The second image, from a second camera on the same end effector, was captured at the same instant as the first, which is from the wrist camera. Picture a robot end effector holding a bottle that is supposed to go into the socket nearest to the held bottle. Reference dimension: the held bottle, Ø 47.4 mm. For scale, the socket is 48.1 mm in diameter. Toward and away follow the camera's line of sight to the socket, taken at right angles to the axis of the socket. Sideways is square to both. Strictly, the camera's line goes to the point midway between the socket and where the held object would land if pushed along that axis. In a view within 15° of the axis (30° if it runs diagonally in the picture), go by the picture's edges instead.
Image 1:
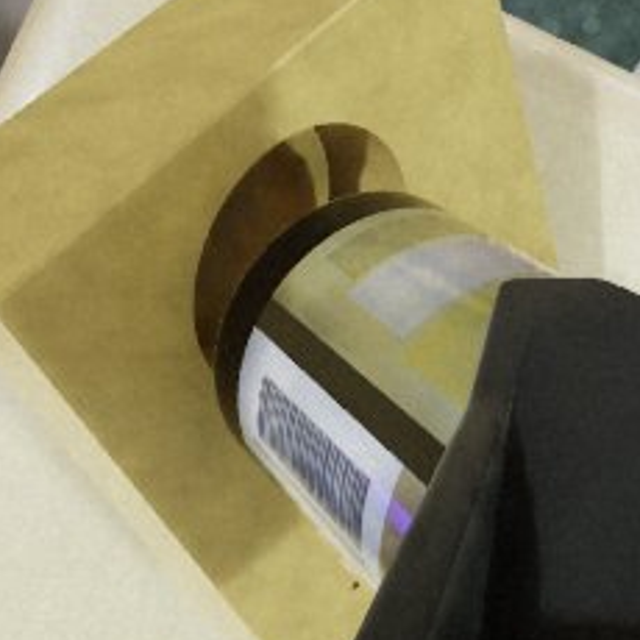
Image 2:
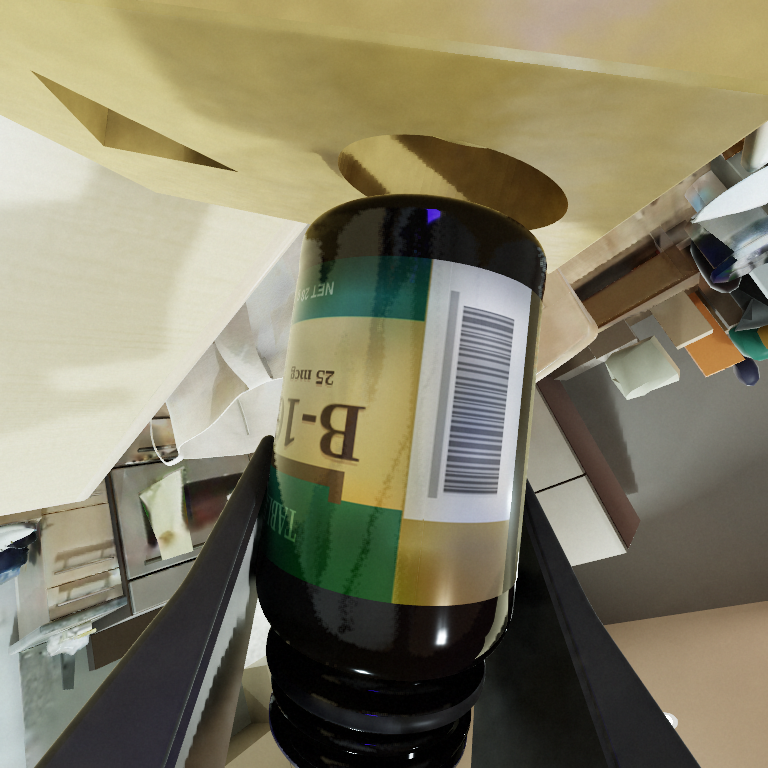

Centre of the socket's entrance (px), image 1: (311, 262)
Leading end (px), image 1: (346, 327)
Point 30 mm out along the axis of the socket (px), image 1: (448, 329)
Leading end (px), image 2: (422, 251)
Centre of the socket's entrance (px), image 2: (448, 194)
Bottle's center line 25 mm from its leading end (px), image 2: (408, 373)
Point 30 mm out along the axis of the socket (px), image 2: (414, 332)
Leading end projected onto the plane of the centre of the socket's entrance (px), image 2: (439, 180)
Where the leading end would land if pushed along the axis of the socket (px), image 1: (287, 296)

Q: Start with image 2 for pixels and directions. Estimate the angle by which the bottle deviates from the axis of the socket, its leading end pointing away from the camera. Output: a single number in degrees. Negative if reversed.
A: 13

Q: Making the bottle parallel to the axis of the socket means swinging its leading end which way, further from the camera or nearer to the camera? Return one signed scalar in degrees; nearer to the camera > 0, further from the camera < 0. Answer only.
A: 13

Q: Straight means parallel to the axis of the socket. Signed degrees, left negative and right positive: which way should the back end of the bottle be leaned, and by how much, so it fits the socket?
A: -7°

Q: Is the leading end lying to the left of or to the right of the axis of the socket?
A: Left

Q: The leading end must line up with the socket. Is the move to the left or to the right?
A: Right

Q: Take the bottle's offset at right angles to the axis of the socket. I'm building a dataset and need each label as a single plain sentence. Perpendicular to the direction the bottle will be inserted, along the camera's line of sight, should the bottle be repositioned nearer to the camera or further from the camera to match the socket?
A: It should be repositioned further from the camera.

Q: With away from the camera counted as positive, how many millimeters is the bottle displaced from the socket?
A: -6.5 mm

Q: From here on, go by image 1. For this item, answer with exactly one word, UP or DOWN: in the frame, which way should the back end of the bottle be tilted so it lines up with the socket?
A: UP

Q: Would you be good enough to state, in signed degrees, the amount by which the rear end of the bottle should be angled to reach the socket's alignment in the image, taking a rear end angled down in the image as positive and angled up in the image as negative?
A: -7°
